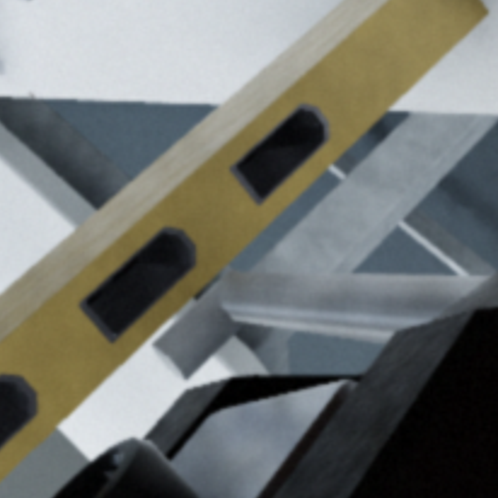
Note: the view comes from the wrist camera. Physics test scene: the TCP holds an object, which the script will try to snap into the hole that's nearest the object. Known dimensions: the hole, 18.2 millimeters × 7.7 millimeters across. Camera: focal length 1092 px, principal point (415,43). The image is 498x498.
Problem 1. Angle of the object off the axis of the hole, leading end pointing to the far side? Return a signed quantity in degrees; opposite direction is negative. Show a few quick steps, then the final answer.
Leading end at (205,320)
50 mm back along its center line: (322,339)
If it were straight, that would be at (360,350)
The difference has a component of 38.5 px to the near side
At about 7.9 px/mm, that's 38.5 / 7.9 = 4.9 mm
Its back end leans asin(4.9 / 50) = 6° that way, so its leading end points to the far side
Answer: +6
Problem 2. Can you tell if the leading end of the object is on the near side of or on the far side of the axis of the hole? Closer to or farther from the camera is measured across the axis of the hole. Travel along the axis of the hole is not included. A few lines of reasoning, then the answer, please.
Leading end at (205,320), hole at (143,280)
Gap along the axis ≈ 20.4 mm
Pushed straight in, it lands at (163,311)
Its miss has a component of 26.3 px to the far side
Scale that way ≈ 5.8 px/mm
Offset = 26.3 / 5.8 = 4.5 mm
Answer: far side
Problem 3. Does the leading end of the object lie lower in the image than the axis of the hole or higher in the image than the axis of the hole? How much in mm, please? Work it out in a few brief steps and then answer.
Leading end at (205,320), hole at (143,280)
Gap along the axis ≈ 20.4 mm
Pushed straight in, it lands at (163,311)
Its miss has a component of 28.2 px toward the bottom of the picture
Scale that way ≈ 6.2 px/mm
Offset = 28.2 / 6.2 = 4.5 mm
Answer: 4.5 mm lower
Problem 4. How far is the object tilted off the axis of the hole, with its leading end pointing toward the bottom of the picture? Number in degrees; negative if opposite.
+1
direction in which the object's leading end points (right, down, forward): [-0.43, 0.18, 0.88]
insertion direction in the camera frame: [-0.51, 0.15, 0.85]
